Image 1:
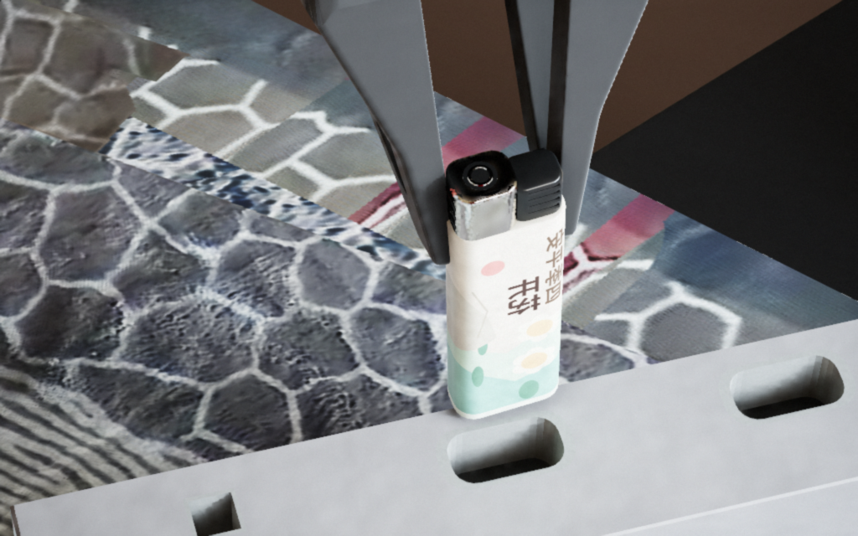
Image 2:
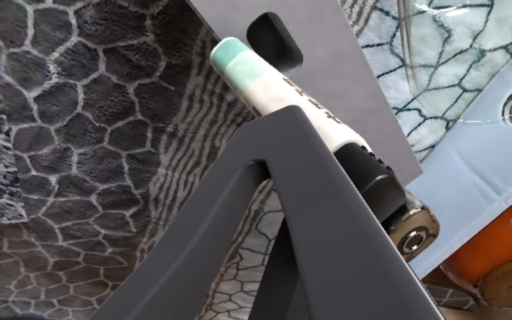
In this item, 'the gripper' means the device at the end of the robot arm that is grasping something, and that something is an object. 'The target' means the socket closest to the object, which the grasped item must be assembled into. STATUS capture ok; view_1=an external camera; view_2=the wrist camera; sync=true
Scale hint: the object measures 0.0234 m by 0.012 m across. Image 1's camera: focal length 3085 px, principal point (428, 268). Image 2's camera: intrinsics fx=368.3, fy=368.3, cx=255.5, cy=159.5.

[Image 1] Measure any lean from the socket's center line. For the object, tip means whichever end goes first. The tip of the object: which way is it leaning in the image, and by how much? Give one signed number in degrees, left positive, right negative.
-2°
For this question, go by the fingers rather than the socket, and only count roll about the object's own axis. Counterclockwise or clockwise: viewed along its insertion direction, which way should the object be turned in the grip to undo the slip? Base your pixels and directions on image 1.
It should be turned clockwise in the grip.
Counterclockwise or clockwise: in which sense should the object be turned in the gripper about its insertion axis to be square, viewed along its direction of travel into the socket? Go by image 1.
Clockwise
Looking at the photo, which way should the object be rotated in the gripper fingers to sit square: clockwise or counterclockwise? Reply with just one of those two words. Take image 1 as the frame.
clockwise
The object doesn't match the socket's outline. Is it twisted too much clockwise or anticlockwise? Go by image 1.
anticlockwise
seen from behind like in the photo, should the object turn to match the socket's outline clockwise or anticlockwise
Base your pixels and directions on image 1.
clockwise
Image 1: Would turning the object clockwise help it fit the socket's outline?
Yes.
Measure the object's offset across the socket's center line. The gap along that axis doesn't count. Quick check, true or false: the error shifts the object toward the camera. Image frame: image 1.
False
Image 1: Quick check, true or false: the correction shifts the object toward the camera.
True
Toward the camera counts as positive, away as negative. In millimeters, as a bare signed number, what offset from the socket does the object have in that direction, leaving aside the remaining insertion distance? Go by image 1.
-14.5
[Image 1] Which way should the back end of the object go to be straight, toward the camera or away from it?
Away from the camera, by 3°.
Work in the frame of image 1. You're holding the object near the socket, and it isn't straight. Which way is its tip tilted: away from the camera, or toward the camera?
away
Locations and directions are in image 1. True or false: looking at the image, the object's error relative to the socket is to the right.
False
